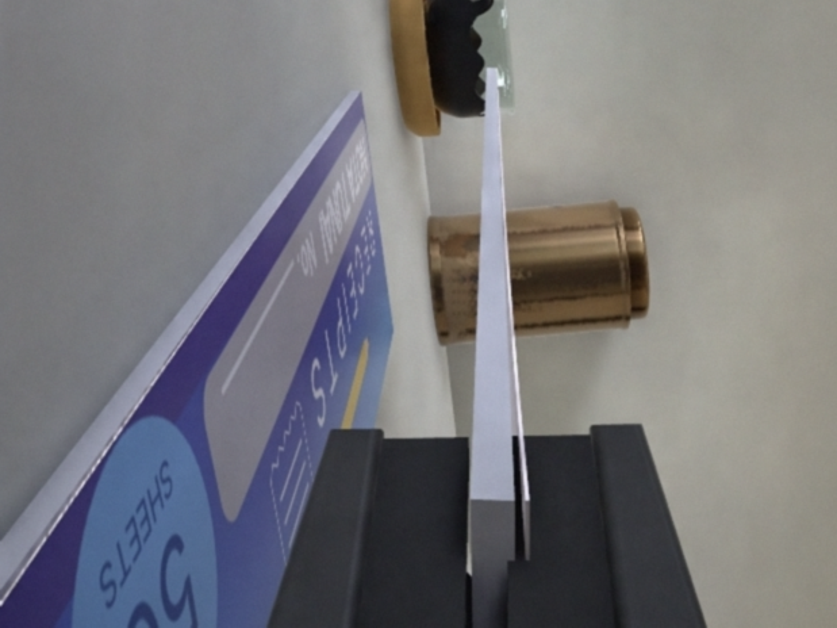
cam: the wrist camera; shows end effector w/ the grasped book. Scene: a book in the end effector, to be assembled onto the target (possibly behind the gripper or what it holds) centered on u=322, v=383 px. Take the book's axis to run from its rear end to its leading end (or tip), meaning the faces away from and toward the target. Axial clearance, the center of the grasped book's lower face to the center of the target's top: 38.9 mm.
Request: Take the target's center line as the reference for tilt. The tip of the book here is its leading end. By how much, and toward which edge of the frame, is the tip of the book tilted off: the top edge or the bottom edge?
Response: 5° toward the top edge

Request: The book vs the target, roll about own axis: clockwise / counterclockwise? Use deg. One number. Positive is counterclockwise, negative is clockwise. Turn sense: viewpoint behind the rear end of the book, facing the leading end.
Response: -1

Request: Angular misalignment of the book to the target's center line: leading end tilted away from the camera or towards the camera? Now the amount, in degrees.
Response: 1 deg towards

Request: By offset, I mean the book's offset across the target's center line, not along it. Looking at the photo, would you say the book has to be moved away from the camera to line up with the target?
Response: Yes
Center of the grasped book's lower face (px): [486, 343]
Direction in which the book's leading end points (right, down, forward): [-1.00, 0.01, -0.03]
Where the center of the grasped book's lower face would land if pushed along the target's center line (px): [315, 359]
